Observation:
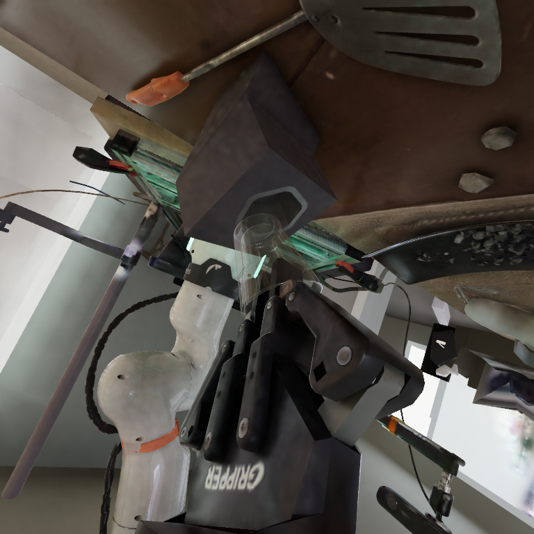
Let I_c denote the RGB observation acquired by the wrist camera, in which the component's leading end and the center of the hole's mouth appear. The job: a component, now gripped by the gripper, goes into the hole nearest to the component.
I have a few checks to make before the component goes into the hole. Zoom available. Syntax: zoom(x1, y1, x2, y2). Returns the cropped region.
zoom(190, 160, 340, 310)
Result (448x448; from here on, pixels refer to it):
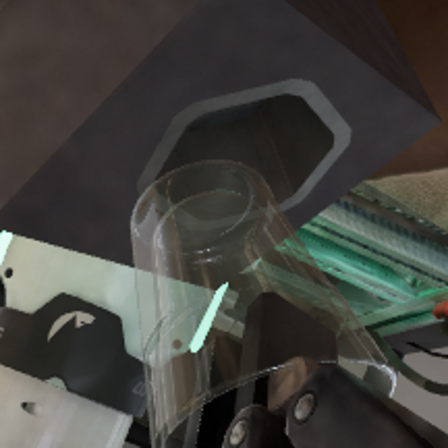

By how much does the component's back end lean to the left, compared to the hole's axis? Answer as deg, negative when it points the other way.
-1

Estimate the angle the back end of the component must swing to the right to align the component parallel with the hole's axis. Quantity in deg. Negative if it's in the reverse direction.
-1

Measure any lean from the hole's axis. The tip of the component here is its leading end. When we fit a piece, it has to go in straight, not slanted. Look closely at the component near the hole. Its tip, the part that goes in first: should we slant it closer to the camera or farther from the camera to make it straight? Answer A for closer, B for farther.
A

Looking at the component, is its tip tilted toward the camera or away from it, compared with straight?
away

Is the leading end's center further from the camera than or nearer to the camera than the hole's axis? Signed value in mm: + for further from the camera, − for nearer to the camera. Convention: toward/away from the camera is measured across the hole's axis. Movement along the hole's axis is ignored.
+6

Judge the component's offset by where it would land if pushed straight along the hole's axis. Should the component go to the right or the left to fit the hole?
It should go to the right.

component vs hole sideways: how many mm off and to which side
15 mm, left
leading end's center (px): [198, 208]
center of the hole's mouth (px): [245, 163]
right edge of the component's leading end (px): [264, 182]
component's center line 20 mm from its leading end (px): [221, 270]
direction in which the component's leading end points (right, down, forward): [-0.29, -0.82, 0.50]
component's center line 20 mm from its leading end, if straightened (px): [220, 273]
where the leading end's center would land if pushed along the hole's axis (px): [195, 197]
